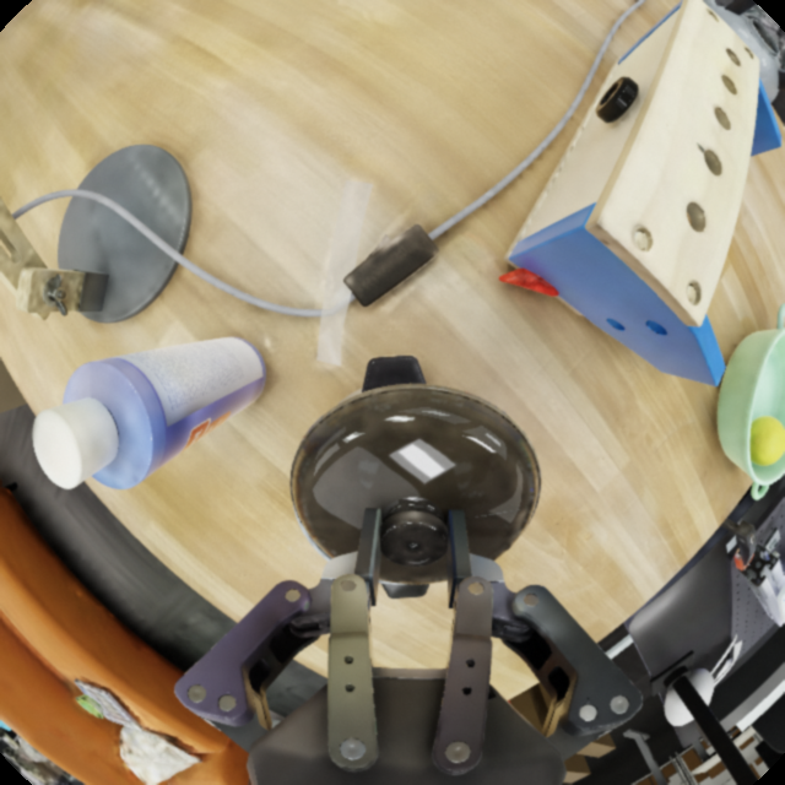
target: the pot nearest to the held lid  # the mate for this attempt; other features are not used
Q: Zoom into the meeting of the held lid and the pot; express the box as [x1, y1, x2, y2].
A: [140, 170, 630, 660]
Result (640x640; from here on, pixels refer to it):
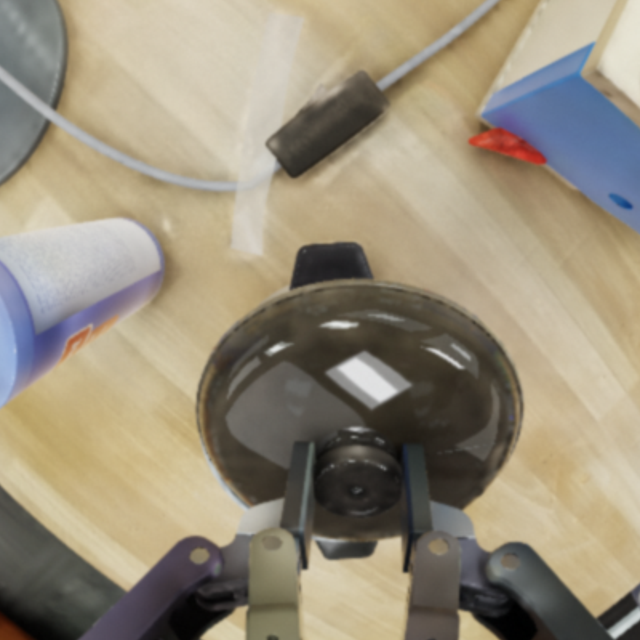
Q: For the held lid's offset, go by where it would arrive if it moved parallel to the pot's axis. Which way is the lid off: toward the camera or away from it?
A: Toward the camera, 12 mm.
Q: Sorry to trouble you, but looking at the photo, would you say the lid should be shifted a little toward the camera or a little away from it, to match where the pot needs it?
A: away
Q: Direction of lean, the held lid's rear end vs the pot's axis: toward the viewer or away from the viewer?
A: Away
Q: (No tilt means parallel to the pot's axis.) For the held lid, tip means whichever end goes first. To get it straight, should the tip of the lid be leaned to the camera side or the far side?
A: Lean it 12° to the far side.
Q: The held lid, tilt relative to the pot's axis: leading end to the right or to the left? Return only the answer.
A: Right
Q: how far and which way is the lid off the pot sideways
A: 7 mm right
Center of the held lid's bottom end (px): x=359, y=430
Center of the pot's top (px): x=341, y=433
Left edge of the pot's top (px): x=200, y=446
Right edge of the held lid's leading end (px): x=521, y=415
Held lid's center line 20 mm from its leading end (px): x=359, y=467
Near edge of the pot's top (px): x=323, y=290
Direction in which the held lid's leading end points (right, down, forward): [0.06, -0.41, 0.91]
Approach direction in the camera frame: [-0.02, -0.20, 0.98]
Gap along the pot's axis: 20 mm
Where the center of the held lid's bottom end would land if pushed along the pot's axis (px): x=356, y=407
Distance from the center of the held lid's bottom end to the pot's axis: 14 mm
